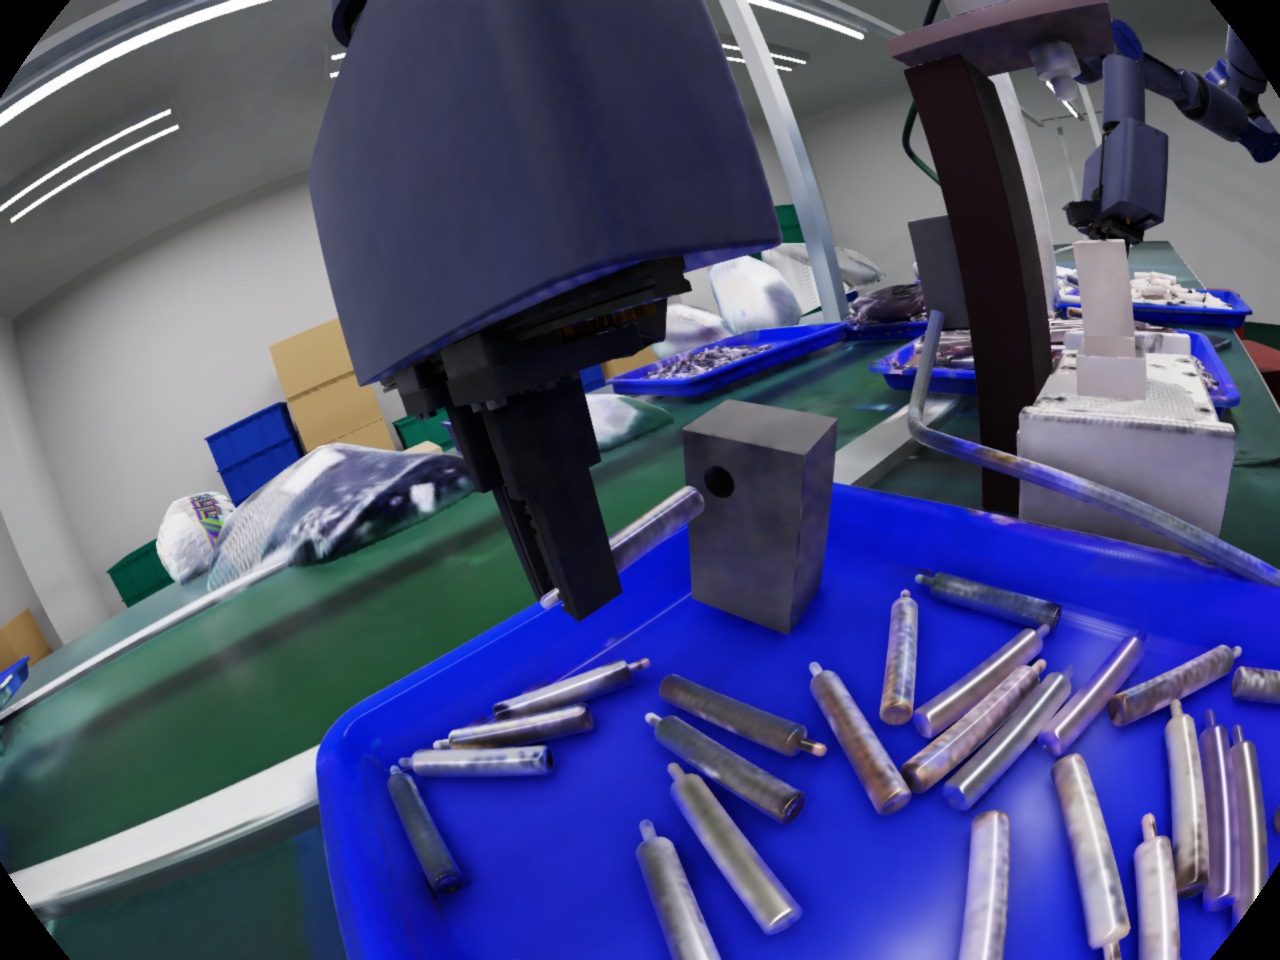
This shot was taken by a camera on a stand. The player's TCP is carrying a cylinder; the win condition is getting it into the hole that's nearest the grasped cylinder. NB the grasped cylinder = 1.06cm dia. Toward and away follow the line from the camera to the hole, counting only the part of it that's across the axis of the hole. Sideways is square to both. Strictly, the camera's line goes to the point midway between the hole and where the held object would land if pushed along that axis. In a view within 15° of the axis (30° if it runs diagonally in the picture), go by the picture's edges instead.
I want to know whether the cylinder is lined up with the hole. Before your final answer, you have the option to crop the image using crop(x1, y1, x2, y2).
crop(620, 430, 780, 590)
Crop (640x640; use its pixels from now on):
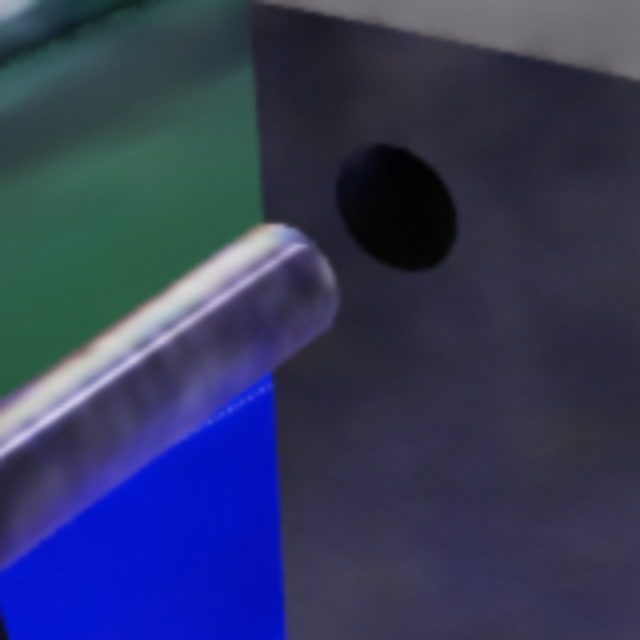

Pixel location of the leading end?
(292, 276)

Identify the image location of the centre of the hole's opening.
(395, 208)

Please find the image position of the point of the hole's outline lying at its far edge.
(355, 242)

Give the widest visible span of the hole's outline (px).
142

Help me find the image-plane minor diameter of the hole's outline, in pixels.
106

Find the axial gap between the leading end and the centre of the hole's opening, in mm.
14.2

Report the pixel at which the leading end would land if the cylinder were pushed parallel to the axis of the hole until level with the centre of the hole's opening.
(376, 206)

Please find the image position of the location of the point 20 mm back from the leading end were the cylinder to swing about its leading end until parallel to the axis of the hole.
(157, 390)

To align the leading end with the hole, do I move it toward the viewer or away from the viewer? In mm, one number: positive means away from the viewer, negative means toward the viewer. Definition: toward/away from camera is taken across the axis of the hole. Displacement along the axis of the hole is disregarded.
-1.6

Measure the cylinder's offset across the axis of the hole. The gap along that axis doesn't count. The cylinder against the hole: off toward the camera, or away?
away

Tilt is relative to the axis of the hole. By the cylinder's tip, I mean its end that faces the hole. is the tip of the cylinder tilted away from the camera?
no
